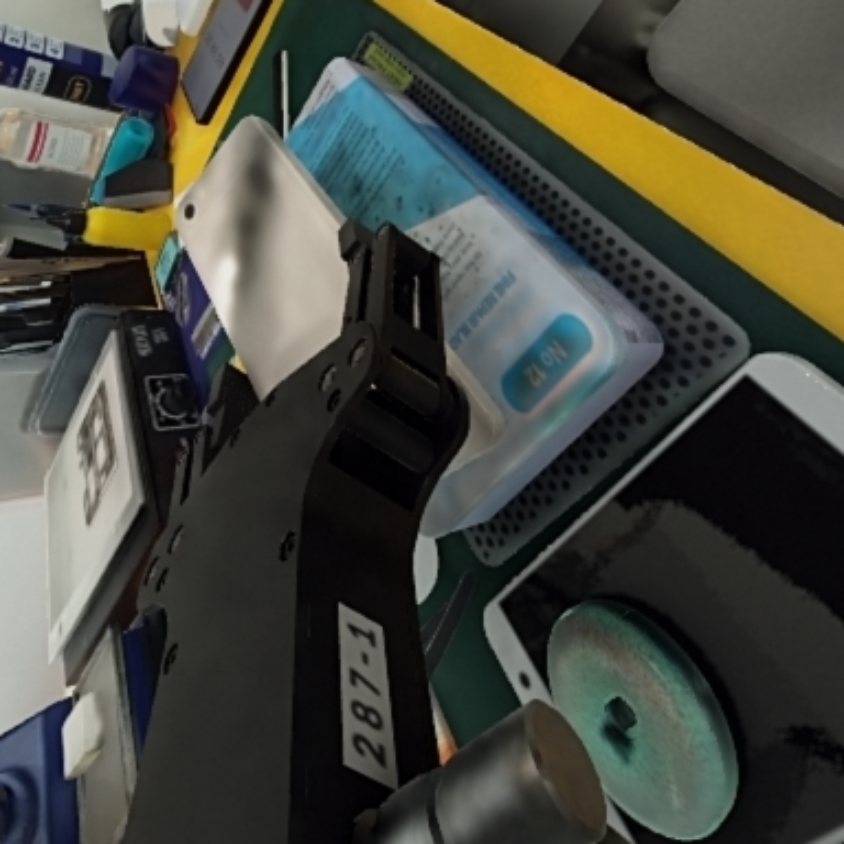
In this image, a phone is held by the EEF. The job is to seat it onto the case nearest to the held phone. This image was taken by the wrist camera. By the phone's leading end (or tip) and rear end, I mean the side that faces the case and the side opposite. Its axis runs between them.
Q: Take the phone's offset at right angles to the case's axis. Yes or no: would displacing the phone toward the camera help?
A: No
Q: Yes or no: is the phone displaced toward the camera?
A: Yes
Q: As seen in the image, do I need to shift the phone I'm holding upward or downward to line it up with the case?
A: upward
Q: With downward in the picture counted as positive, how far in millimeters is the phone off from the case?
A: +21 mm
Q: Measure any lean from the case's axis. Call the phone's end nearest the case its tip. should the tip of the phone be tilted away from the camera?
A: no
